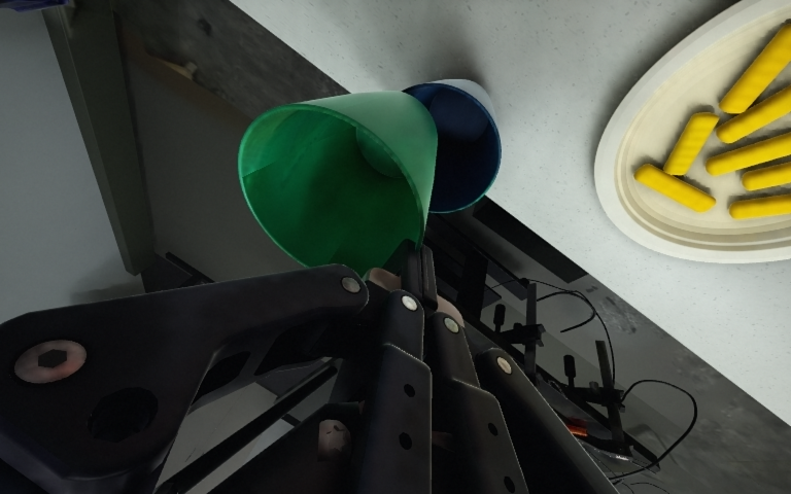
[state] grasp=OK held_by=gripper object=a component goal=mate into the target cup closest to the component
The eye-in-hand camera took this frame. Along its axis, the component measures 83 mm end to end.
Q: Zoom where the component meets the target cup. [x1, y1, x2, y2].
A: [200, 0, 550, 350]
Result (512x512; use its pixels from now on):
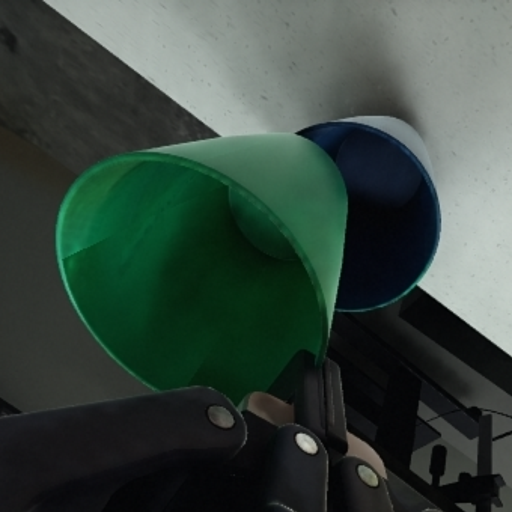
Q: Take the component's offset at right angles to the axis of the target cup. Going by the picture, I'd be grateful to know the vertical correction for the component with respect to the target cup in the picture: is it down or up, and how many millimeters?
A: Down, 9 mm
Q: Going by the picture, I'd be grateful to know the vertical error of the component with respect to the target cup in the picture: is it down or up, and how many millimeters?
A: Up, 9 mm
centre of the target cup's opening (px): [338, 229]
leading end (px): [285, 201]
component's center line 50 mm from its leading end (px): [235, 256]
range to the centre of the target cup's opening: 18.7 cm
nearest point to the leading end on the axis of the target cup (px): [337, 231]
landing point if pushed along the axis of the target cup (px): [287, 200]
